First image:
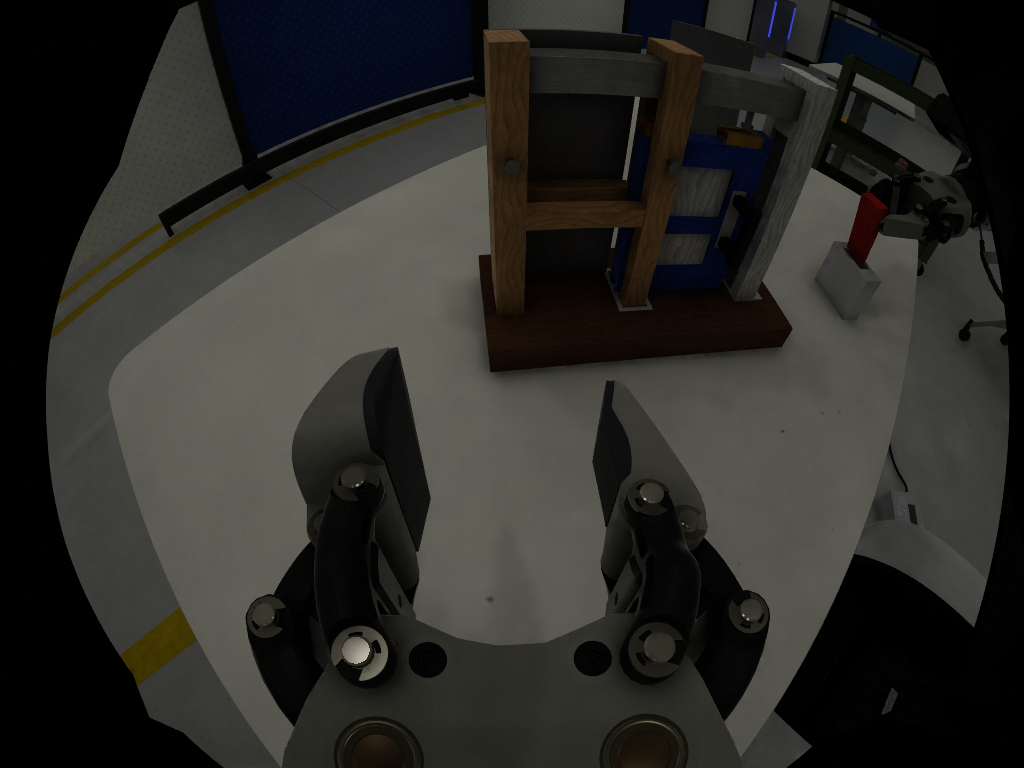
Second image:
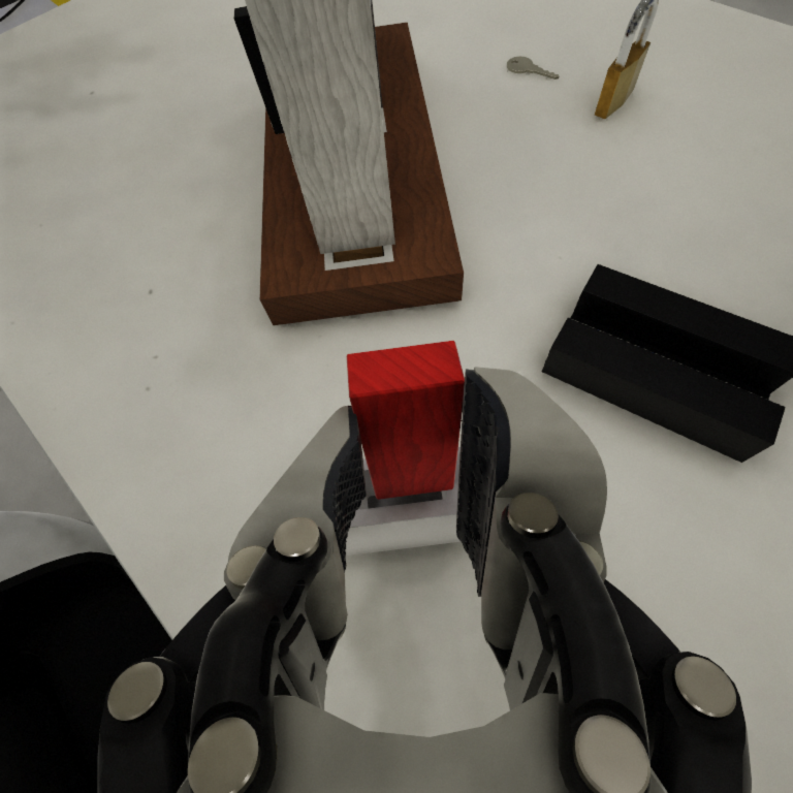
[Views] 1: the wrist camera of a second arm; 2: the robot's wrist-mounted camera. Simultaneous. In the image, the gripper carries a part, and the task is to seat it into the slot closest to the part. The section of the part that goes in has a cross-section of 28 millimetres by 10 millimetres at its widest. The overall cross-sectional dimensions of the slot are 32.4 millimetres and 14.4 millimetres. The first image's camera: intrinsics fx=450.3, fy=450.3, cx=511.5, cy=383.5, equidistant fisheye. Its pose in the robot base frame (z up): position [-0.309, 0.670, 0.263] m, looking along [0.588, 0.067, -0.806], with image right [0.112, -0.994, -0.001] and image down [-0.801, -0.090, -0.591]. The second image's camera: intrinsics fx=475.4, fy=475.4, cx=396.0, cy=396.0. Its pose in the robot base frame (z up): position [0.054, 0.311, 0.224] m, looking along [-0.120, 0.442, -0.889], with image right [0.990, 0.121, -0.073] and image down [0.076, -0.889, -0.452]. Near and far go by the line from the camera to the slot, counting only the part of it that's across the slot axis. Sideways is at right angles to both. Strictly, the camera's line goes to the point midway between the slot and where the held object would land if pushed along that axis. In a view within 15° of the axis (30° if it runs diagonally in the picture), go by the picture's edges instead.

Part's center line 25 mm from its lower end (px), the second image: [411, 454]

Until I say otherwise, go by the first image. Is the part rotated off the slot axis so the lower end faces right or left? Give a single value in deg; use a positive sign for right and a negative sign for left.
7
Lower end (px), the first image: [855, 255]
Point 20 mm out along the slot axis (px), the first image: [864, 243]
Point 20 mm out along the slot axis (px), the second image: [396, 467]
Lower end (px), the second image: [414, 488]
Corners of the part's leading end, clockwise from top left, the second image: [375, 487], [451, 477], [454, 490], [376, 500]
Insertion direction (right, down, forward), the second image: [0.07, 0.45, 0.89]
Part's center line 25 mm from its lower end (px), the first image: [862, 235]
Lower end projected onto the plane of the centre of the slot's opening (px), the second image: [414, 489]

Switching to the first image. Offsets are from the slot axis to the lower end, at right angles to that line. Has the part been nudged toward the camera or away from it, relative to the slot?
Away from it

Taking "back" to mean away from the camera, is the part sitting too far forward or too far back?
too far back
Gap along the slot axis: 0.9 mm
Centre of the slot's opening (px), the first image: [856, 258]
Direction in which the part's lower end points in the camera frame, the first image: [0.17, 0.58, 0.79]
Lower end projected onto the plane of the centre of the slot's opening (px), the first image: [855, 255]
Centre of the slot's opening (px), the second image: [400, 484]

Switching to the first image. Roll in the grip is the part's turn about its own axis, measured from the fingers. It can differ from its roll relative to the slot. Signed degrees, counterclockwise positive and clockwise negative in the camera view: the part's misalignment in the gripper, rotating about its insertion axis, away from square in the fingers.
6°

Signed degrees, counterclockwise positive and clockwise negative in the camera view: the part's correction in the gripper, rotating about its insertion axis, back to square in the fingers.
-6°
